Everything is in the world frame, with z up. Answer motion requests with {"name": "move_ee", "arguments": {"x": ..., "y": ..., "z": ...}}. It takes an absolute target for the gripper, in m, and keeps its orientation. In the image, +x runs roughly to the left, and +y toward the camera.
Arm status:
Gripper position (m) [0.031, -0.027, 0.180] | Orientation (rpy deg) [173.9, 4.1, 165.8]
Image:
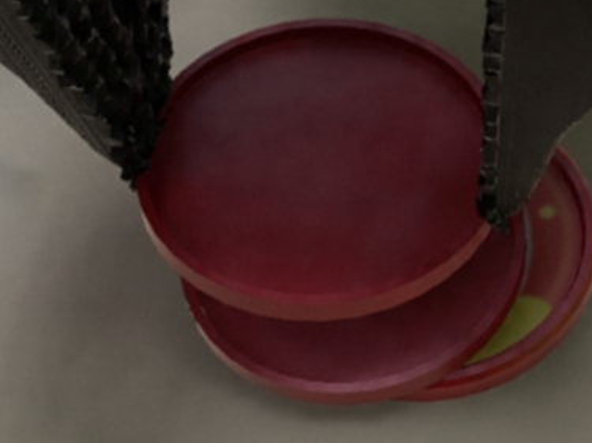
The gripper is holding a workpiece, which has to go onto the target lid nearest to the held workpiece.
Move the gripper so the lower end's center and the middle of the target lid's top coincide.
{"name": "move_ee", "arguments": {"x": 0.029, "y": -0.026, "z": 0.165}}
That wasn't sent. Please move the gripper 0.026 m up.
{"name": "move_ee", "arguments": {"x": 0.031, "y": -0.027, "z": 0.206}}
